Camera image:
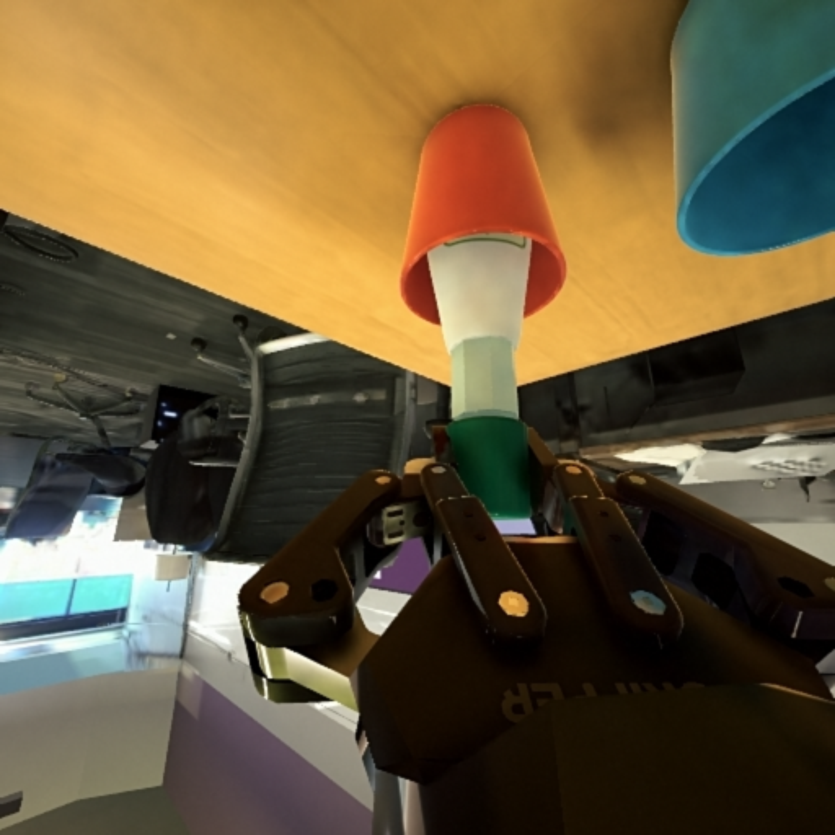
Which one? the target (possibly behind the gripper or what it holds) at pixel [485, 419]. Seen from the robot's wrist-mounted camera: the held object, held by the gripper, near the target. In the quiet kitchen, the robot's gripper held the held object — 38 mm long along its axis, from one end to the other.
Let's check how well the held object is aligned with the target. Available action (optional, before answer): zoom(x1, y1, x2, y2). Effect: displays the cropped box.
zoom(370, 370, 550, 550)
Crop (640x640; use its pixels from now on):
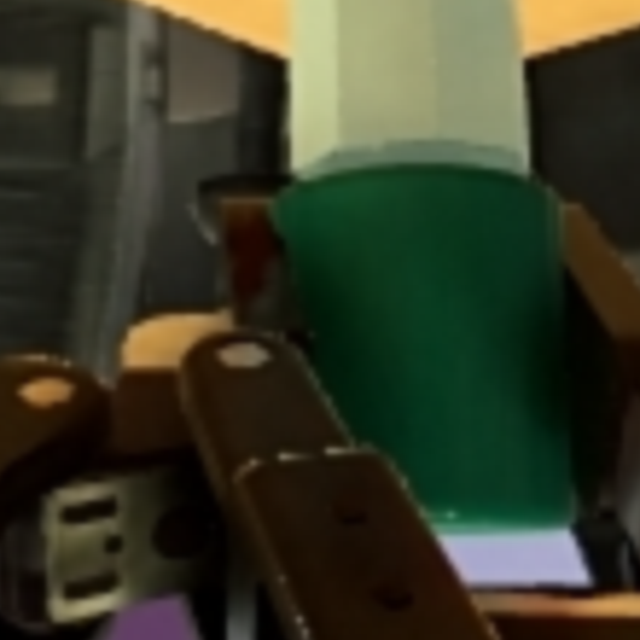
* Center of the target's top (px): [411, 174]
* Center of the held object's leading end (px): [412, 200]
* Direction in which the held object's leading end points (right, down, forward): [0.03, -0.96, 0.29]
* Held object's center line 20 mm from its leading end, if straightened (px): [420, 367]
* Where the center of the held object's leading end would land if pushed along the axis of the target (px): [411, 170]

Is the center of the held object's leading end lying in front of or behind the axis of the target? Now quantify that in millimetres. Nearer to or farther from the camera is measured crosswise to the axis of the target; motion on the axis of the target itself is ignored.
Can't tell exactly from this view: probably between 11.0 mm in front and 0.0 mm. A closer look or another angle would help.
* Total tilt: 2°
